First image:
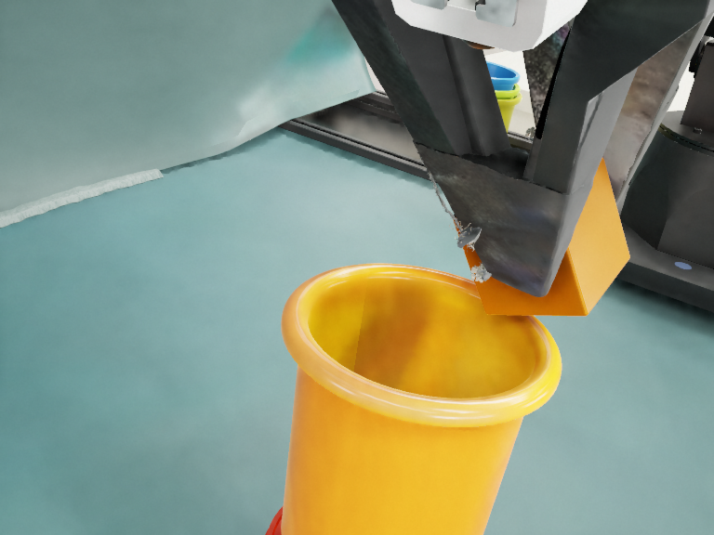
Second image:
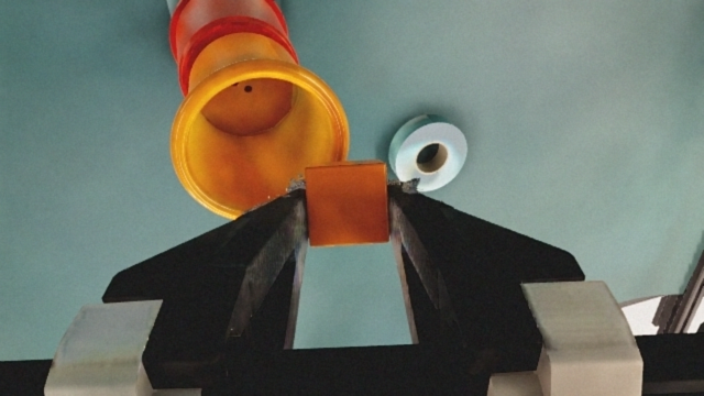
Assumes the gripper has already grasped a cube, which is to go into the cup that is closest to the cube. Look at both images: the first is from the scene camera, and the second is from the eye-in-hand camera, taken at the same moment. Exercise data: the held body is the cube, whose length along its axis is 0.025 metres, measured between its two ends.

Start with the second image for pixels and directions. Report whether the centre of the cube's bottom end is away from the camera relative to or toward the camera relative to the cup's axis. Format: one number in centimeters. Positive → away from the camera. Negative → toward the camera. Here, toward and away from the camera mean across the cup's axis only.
2.4
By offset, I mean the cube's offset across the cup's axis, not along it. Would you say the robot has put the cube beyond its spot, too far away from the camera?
Yes
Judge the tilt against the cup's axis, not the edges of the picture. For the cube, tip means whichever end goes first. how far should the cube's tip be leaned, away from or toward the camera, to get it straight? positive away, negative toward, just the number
-29°
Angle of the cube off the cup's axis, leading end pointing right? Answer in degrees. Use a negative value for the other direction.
6
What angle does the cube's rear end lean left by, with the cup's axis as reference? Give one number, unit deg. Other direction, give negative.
6
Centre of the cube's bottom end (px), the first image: [558, 287]
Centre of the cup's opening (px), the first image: [422, 323]
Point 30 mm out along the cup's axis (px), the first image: [451, 192]
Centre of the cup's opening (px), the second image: [265, 150]
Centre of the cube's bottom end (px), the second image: [347, 195]
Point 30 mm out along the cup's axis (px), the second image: [279, 197]
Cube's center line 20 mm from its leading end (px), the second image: [347, 203]
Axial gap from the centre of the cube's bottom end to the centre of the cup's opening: 0.8 cm
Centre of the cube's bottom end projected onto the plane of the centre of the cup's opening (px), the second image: [341, 184]
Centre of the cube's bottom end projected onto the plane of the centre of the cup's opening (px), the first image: [548, 318]
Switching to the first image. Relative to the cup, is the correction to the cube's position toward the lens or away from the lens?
Toward the lens
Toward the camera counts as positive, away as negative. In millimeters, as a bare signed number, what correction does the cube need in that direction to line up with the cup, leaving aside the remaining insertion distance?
18
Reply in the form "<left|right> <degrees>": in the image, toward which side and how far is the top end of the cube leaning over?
left 30
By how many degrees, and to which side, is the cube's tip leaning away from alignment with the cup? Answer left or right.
30 degrees, right
